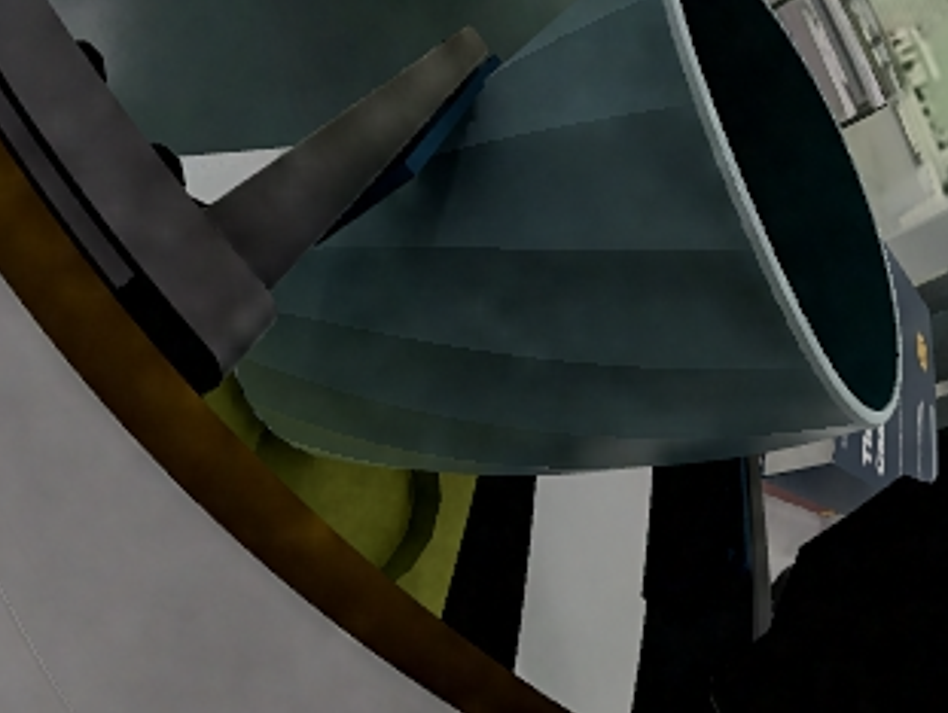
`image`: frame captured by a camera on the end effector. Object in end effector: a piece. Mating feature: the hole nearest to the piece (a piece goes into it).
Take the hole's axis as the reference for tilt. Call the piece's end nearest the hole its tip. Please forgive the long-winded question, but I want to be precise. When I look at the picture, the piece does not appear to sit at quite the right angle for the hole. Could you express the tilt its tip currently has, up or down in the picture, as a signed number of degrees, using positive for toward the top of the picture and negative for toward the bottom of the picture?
-2.5°
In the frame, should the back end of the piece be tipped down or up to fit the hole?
down
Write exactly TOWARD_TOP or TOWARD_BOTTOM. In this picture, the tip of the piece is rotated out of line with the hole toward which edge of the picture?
TOWARD_BOTTOM
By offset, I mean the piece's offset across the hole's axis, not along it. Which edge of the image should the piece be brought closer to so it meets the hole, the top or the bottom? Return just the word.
bottom
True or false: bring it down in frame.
True
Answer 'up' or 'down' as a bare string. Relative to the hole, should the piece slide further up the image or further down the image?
down
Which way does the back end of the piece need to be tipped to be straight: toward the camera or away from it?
The back end needs to be tipped toward the camera.
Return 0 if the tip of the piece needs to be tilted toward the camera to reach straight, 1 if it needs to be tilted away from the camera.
1
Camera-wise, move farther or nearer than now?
Farther
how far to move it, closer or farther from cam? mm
farther, 11.4 mm
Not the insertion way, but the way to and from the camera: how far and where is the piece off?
11.4 mm too close to the camera
